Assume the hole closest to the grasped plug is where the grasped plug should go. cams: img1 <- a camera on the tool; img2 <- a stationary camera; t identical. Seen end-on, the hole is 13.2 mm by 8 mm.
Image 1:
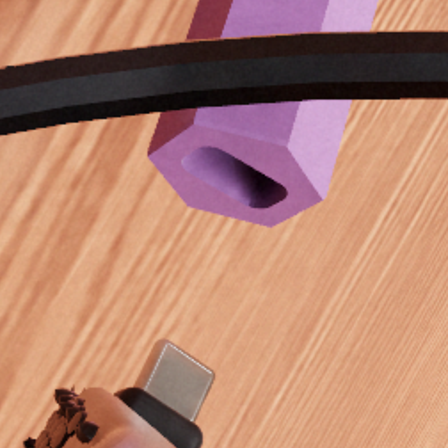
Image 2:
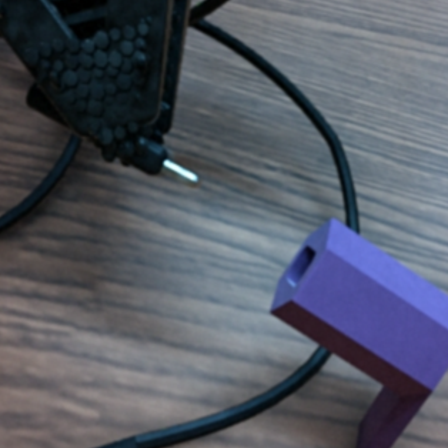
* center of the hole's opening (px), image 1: [234, 178]
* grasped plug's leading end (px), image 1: [188, 354]
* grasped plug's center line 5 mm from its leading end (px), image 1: [170, 392]
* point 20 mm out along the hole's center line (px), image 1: [191, 319]
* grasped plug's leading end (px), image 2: [199, 184]
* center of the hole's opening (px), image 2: [300, 265]
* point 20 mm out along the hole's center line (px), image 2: [215, 209]
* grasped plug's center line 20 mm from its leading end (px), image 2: [107, 133]
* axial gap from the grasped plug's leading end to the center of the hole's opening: 25.3 mm
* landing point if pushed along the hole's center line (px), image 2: [306, 255]
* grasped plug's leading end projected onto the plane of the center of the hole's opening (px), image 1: [243, 171]
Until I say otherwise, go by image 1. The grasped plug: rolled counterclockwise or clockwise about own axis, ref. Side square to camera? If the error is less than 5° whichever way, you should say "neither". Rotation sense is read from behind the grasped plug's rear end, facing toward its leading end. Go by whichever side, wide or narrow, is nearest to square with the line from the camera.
clockwise
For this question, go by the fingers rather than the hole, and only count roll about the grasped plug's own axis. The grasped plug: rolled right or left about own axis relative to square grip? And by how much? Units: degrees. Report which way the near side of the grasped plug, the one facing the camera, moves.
1° right
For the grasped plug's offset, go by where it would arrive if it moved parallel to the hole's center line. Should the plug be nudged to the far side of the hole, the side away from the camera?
Yes
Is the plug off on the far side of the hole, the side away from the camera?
No
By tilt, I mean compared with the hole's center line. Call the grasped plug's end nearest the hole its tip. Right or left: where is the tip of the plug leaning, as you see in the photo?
right
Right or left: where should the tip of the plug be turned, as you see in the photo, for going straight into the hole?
left
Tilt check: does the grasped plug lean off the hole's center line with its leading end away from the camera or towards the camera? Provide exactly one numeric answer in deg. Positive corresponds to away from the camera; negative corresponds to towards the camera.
-1
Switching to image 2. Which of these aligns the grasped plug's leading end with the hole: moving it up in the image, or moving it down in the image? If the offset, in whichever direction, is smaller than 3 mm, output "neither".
neither
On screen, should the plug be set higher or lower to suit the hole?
lower
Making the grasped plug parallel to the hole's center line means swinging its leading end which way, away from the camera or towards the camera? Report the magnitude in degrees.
7° away
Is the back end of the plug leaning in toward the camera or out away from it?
away
